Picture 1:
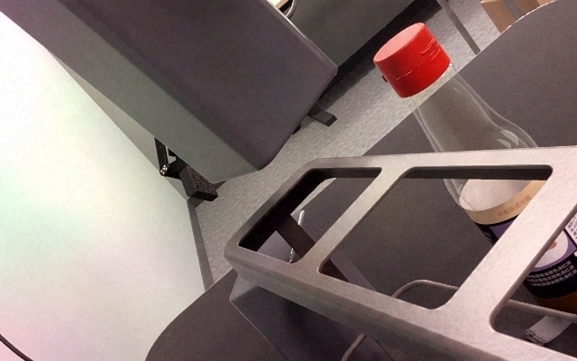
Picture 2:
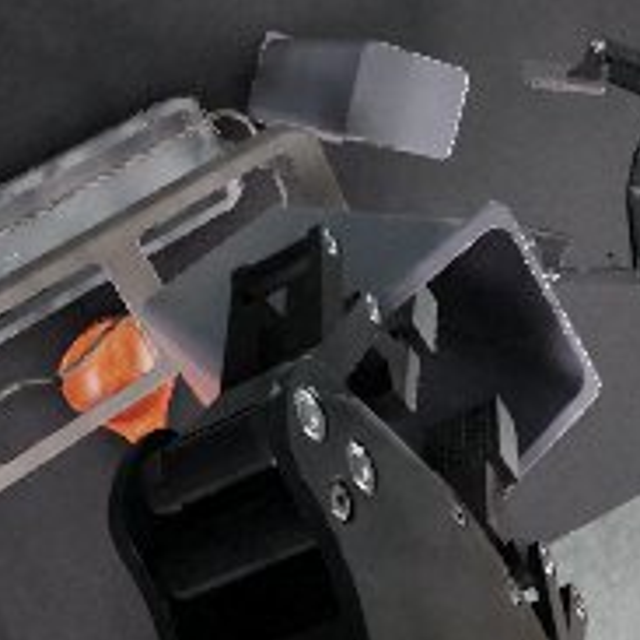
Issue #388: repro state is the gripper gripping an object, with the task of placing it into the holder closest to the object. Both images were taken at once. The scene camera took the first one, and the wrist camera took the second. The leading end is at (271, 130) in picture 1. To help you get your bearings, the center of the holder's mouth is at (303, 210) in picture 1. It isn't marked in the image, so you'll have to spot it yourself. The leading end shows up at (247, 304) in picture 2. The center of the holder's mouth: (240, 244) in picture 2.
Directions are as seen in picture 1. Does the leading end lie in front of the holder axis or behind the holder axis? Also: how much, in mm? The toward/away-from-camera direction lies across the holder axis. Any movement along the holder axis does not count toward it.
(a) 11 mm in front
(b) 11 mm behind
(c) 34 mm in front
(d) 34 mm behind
a
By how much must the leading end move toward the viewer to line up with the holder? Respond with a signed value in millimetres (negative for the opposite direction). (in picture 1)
-11
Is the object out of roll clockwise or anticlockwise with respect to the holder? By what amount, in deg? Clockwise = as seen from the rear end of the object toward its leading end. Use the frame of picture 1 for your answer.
4° anticlockwise
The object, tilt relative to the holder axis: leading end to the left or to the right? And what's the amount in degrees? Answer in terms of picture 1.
8° right
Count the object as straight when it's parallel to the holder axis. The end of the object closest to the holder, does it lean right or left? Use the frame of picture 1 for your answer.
It leans right.
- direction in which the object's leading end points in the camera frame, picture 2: [-0.47, -0.03, 0.88]
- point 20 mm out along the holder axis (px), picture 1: (269, 171)
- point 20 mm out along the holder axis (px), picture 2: (259, 257)
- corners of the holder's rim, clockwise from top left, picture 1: (309, 168), (386, 167), (296, 266), (234, 245)
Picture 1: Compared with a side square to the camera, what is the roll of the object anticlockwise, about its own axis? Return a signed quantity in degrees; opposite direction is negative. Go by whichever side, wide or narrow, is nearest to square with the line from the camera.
21
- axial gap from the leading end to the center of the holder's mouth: 33 mm
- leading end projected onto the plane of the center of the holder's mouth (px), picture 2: (216, 278)
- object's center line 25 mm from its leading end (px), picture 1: (215, 81)
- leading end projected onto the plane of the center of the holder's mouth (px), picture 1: (330, 199)
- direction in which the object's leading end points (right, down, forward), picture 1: [0.73, 0.63, 0.26]
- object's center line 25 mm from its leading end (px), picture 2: (274, 316)
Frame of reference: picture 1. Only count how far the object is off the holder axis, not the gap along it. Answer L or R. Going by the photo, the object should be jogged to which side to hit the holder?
L
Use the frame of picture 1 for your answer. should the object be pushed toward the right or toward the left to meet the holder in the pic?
toward the left
